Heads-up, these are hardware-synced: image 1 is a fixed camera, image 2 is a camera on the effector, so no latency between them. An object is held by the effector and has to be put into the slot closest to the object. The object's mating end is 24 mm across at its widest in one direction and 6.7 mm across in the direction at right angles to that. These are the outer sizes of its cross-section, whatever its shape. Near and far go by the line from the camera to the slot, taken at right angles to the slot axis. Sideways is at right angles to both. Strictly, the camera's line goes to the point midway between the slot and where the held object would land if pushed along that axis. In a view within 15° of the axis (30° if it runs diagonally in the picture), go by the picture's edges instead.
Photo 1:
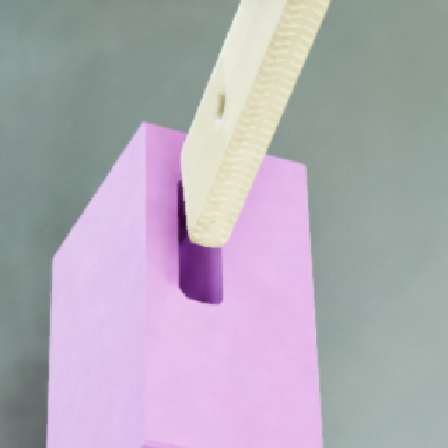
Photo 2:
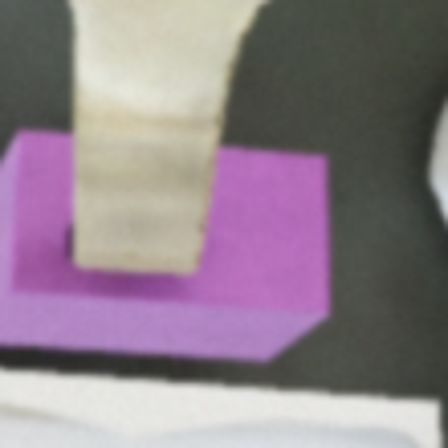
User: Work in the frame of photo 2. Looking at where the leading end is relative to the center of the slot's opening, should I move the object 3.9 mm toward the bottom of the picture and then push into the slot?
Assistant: Not yet. That move goes the wrong way. Swing the object's rear end 11° to the right and 5° toward the top of the picture, pivoting on its leading end. Shift the object 3.9 mm toward the top of the picture. Then slide it straight in.
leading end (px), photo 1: (199, 205)
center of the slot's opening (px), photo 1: (199, 240)
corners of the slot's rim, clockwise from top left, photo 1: (177, 175), (219, 186), (223, 307), (179, 297)
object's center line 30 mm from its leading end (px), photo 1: (261, 66)
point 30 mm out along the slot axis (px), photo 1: (278, 137)
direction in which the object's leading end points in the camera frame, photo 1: [-0.30, 0.67, 0.68]
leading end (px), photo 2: (136, 255)
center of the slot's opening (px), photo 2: (129, 246)
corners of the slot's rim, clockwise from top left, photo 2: (66, 220), (191, 230), (190, 271), (64, 262)
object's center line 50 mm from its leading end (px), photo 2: (144, 206)
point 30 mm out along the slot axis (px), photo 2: (165, 205)
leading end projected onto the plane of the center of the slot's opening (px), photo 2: (126, 266)
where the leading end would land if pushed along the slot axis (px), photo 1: (178, 233)
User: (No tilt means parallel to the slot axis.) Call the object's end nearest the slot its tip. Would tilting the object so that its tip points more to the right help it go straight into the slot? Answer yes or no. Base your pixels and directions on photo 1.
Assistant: no
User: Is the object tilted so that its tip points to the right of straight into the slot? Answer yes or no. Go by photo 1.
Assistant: yes
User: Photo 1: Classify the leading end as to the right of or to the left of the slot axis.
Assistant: left
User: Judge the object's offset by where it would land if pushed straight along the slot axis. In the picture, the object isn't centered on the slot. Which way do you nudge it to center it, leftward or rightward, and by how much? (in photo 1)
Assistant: Rightward, 3.6 mm
